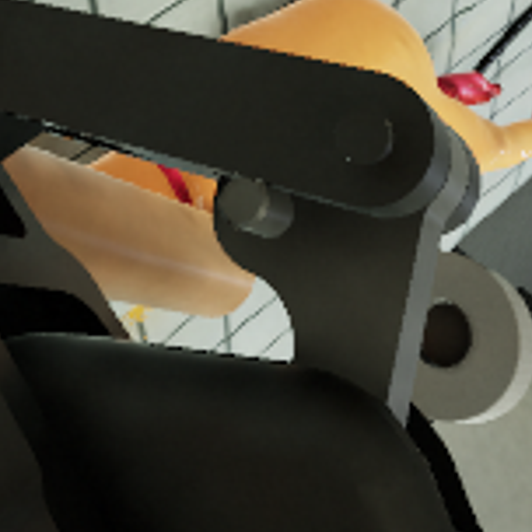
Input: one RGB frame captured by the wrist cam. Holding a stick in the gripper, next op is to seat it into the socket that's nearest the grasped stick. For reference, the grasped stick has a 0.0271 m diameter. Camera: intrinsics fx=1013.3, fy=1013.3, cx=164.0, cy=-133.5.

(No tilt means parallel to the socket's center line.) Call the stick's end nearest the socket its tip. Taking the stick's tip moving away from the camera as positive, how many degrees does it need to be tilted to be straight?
-3°

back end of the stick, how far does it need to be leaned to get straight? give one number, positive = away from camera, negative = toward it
+3°

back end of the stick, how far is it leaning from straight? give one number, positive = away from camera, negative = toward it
-3°
